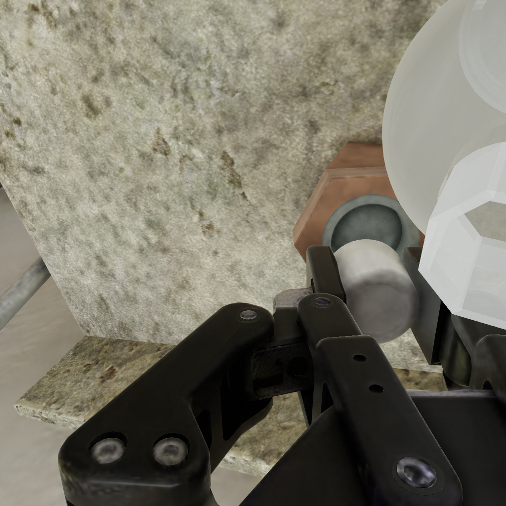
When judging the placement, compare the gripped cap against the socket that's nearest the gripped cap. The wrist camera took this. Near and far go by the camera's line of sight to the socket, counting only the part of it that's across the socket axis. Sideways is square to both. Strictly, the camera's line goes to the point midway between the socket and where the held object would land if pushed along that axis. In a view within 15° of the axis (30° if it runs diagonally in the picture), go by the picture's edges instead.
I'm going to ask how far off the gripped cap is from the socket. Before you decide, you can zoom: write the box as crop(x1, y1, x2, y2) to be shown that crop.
crop(260, 140, 440, 320)
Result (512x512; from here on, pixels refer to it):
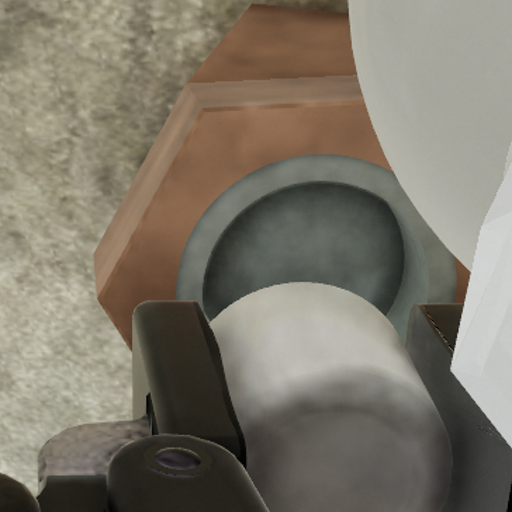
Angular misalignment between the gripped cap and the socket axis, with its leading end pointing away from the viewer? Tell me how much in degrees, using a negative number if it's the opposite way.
-6
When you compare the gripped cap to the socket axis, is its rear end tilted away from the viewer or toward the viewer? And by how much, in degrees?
away, 6 degrees
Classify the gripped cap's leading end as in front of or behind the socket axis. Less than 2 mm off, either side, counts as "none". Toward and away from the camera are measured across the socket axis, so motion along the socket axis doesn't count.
none
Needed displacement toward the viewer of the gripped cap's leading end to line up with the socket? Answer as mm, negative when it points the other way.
1.5
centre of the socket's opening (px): [315, 291]
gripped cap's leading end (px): [294, 384]
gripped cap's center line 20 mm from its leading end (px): [324, 464]
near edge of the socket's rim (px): [263, 195]
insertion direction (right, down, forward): [0.05, -0.28, 0.96]
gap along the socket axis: 23.4 mm
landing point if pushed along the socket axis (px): [268, 328]
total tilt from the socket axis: 7 degrees
